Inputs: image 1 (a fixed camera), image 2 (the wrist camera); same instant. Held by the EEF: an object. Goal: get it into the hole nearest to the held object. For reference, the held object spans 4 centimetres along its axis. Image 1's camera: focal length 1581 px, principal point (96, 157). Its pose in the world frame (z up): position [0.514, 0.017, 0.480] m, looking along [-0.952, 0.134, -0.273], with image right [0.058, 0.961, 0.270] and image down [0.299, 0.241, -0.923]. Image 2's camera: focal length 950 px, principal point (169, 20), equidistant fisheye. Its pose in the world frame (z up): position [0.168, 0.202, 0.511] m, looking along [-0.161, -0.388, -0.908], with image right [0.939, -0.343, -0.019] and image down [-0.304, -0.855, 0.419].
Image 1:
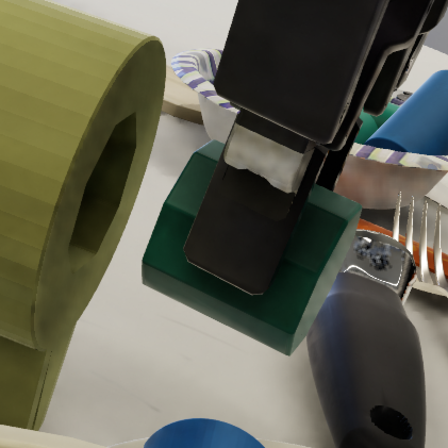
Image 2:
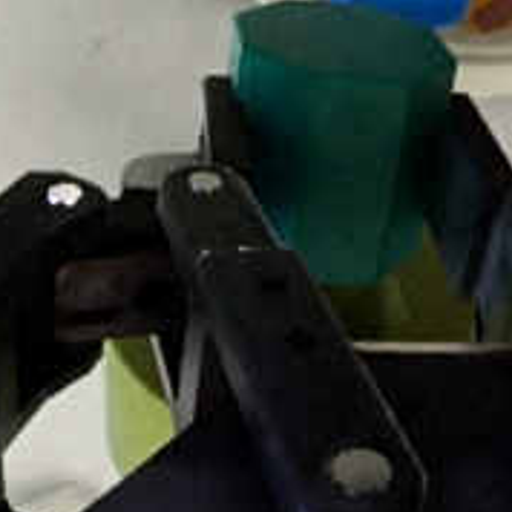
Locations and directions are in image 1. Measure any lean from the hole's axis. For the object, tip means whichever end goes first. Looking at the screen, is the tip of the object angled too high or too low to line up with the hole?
Too high
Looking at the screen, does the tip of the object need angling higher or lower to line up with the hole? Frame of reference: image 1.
Lower
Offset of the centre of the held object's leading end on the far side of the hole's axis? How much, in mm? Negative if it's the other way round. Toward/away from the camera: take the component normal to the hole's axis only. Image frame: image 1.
-1
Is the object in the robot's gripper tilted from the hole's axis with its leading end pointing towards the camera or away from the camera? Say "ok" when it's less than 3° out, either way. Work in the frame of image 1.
ok
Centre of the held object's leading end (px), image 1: (175, 212)
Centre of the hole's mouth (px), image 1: (103, 195)
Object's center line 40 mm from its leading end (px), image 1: (325, 283)
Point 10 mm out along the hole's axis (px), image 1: (141, 209)
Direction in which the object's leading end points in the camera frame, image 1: [-0.88, -0.41, 0.24]
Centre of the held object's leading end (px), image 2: (314, 229)
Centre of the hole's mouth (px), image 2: (303, 293)
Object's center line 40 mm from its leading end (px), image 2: (345, 34)
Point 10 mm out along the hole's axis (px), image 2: (308, 256)
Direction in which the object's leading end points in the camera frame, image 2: [-0.07, 0.93, 0.35]
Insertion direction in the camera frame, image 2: [-0.03, 0.91, 0.42]
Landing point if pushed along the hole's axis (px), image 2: (304, 300)
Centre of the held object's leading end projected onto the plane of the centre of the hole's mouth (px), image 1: (106, 187)
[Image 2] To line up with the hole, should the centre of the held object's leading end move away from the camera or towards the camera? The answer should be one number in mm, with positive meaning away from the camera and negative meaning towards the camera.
2
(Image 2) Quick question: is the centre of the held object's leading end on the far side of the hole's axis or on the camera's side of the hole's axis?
Camera's side
